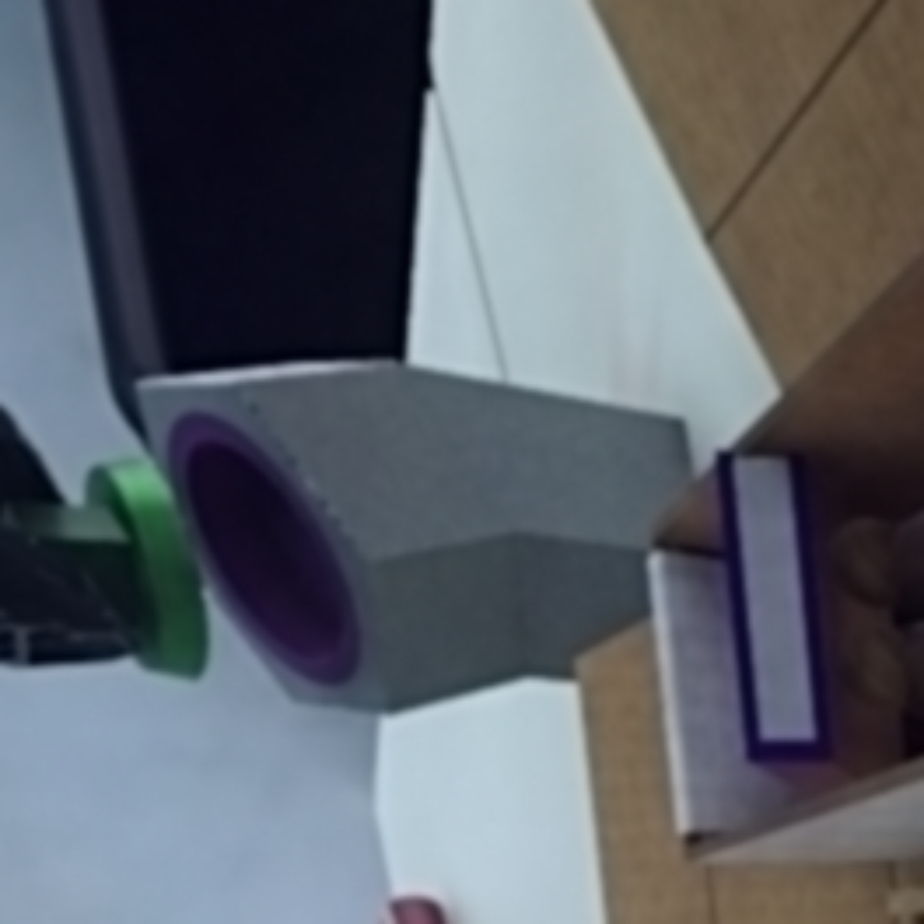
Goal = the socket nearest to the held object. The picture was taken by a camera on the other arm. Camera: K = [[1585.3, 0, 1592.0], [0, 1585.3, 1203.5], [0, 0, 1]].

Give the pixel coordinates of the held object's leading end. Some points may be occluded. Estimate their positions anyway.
[169, 572]

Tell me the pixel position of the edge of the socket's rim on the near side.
[316, 545]

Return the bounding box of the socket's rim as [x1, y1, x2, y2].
[186, 440, 341, 661]

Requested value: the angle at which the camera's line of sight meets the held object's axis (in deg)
76

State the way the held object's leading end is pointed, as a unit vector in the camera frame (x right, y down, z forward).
[0.59, -0.25, 0.77]

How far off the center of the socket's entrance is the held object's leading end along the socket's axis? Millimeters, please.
16.7 mm

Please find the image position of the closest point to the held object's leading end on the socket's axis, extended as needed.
[175, 571]

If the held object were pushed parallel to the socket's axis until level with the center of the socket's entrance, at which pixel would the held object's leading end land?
[258, 555]

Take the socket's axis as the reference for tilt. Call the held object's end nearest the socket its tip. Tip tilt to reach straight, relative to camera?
8° away from the camera.

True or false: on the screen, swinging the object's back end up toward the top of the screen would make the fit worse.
True

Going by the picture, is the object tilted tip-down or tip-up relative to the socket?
tip-down
